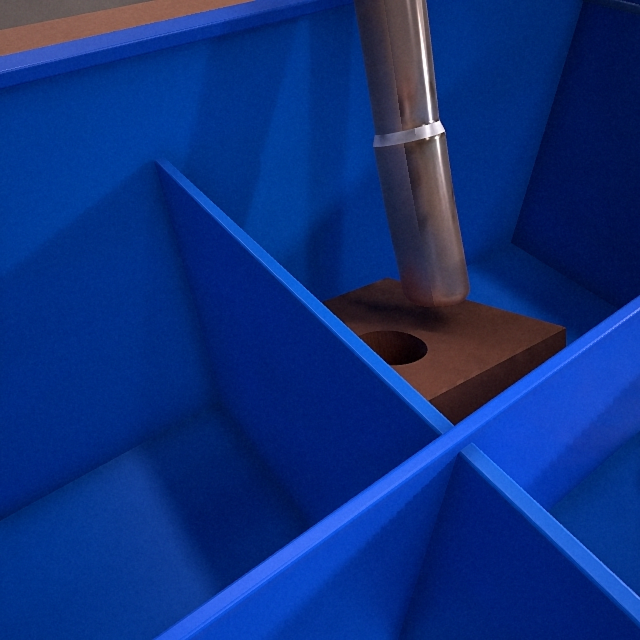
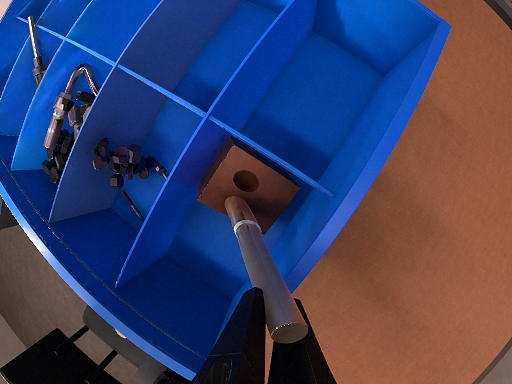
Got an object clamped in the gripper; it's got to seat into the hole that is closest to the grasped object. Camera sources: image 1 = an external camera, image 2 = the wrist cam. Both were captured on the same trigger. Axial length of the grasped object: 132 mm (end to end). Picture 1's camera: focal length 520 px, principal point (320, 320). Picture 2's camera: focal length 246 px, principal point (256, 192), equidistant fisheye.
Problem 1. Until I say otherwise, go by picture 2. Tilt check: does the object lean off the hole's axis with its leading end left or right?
left
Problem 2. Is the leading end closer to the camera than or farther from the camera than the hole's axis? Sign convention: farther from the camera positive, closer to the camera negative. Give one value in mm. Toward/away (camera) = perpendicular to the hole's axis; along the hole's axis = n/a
+14.6
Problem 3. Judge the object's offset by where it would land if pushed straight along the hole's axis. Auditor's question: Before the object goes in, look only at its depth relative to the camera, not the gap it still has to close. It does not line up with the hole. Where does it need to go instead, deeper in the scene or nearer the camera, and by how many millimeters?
Nearer the camera, 14.6 mm
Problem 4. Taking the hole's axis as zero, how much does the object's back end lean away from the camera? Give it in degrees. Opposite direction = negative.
-0.8
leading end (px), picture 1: (436, 297)
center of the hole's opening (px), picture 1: (387, 346)
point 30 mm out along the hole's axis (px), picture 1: (372, 239)
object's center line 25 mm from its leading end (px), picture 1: (422, 211)
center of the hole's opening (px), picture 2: (246, 181)
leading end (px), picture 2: (236, 204)
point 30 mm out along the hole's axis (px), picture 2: (252, 195)
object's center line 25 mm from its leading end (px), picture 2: (241, 217)
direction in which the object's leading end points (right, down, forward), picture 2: [-0.24, -0.37, 0.90]
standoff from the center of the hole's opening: 7.1 mm
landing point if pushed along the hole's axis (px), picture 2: (235, 200)
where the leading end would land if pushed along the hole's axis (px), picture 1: (438, 320)
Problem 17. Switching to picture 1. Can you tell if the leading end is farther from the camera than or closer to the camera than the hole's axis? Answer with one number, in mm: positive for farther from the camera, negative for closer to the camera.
+14.3
